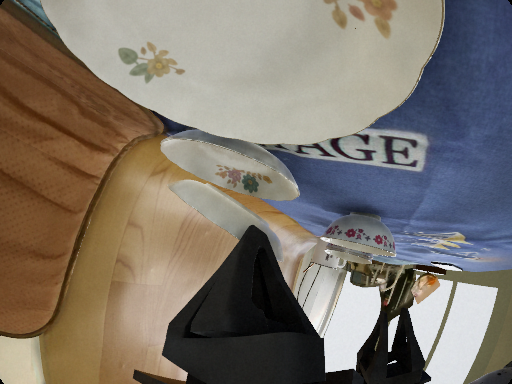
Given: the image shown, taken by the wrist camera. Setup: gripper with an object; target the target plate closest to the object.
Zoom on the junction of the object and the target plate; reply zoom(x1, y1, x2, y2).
zoom(100, 80, 400, 380)
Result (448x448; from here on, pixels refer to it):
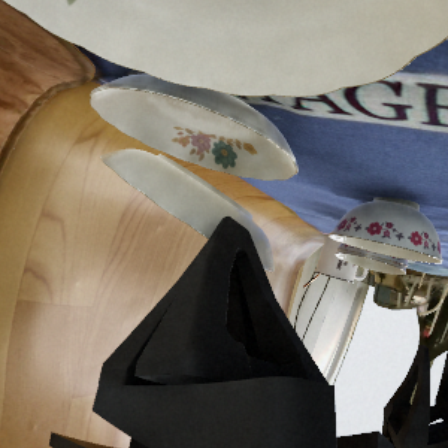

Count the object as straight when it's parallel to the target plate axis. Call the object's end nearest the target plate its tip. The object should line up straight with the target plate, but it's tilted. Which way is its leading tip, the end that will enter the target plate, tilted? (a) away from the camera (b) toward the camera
b

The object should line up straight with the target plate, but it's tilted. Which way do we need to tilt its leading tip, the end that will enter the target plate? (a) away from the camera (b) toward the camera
a

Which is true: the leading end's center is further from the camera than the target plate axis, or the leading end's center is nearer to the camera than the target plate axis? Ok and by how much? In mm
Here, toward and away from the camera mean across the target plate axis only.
Can't tell exactly from this view: probably between 5.0 mm further and 20.0 mm further. I'd look again from closer, or from another side.

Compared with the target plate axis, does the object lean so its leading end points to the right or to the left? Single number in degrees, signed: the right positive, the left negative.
+14.6

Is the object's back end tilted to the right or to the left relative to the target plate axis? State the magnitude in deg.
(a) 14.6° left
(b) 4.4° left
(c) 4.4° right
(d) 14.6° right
a
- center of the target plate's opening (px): (190, 141)
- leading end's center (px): (205, 186)
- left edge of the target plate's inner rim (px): (95, 108)
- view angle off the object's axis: 86.7°
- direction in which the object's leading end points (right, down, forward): [0.54, -0.82, 0.15]
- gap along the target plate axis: 17.2 mm
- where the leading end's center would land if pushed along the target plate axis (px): (215, 157)
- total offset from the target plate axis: 22.1 mm
